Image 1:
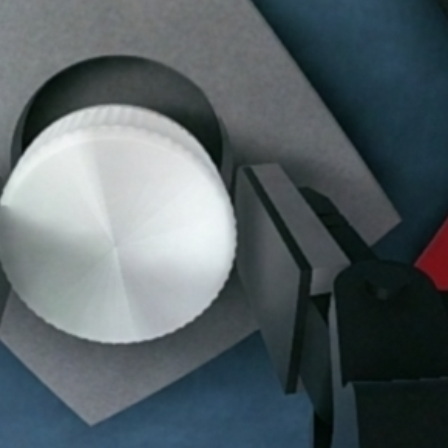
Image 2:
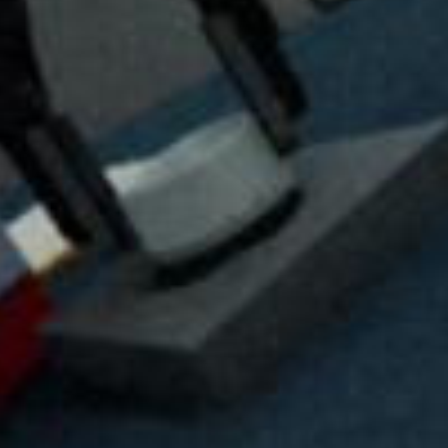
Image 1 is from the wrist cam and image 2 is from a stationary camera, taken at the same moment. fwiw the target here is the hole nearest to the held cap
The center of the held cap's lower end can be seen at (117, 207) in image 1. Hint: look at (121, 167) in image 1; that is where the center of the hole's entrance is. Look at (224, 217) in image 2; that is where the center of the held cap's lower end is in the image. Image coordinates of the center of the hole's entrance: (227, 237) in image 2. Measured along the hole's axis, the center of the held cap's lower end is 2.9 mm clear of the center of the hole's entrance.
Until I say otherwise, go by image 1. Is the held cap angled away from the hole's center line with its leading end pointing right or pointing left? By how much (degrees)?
Left, 1°
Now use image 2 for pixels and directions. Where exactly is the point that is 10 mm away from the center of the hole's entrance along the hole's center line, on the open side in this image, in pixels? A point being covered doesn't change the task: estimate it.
(206, 203)
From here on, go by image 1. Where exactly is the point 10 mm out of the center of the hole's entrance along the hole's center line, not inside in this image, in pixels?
(120, 182)
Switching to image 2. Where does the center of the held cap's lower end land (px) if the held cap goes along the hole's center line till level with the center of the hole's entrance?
(230, 226)
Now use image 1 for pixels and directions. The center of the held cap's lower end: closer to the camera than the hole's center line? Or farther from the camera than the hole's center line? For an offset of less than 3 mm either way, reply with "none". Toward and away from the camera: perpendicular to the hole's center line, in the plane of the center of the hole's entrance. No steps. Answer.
Farther
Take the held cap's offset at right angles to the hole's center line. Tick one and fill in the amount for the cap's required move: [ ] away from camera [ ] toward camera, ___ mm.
Toward camera, 7.3 mm
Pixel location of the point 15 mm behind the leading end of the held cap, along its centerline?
(116, 237)
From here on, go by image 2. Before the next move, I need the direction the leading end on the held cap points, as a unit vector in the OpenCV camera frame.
[0.51, 0.83, 0.23]
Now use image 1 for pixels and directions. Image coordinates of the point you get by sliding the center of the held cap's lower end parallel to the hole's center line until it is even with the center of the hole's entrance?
(117, 202)
